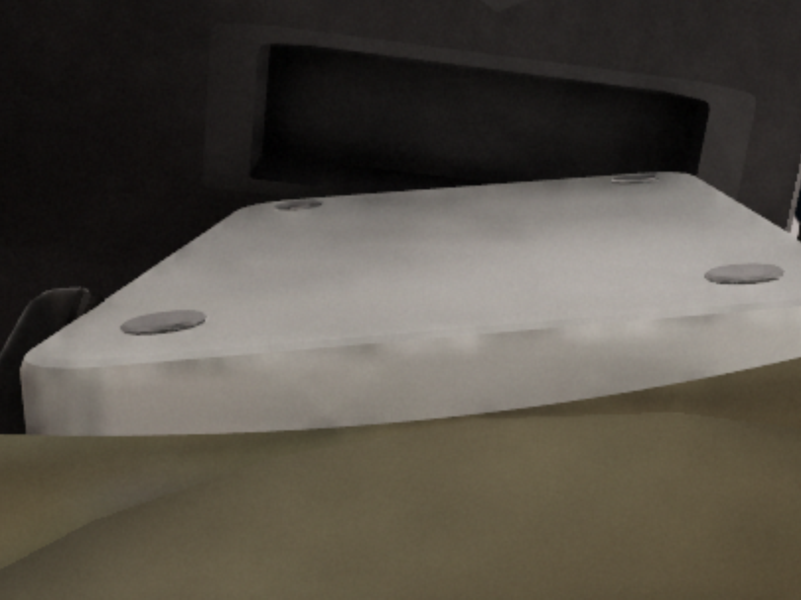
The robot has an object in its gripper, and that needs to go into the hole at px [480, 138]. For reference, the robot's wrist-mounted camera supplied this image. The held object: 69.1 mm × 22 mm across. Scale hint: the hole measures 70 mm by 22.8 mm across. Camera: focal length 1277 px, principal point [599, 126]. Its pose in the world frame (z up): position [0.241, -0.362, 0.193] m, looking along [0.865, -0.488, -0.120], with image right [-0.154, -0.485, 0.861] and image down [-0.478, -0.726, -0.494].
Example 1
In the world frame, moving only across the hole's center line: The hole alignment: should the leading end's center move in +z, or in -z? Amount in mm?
10 mm +z
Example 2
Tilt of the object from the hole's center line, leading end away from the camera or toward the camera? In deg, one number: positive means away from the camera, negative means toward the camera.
16
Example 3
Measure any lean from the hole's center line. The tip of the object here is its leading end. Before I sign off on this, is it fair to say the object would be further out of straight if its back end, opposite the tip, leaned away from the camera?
No
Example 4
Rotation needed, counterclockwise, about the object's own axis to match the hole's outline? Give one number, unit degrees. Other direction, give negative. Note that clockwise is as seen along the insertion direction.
-11
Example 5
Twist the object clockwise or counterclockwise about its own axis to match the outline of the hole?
Clockwise
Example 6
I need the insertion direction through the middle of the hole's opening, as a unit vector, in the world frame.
[0.98, -0.19, 0.00]
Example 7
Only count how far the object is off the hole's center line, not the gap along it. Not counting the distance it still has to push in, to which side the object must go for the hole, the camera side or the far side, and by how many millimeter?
To the camera side, 17 mm.
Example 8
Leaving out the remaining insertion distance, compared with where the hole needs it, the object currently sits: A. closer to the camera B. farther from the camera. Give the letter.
B
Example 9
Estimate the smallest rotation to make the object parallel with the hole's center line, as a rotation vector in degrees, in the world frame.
[-2, -10, 12]
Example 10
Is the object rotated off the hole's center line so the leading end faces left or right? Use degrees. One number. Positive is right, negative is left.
0
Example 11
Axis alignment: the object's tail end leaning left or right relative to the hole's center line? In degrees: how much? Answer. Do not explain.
0°
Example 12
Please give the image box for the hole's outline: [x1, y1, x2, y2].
[248, 38, 711, 230]
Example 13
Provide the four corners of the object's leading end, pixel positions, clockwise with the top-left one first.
[266, 200], [666, 170], [674, 303], [278, 337]
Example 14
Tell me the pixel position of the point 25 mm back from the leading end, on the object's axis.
[473, 282]
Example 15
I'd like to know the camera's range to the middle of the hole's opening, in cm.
20.1 cm
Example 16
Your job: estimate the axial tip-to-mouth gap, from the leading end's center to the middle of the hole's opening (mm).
6
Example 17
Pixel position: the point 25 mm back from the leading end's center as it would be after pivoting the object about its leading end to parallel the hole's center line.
[467, 330]
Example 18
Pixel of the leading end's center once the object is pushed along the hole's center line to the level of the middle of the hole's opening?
[475, 236]
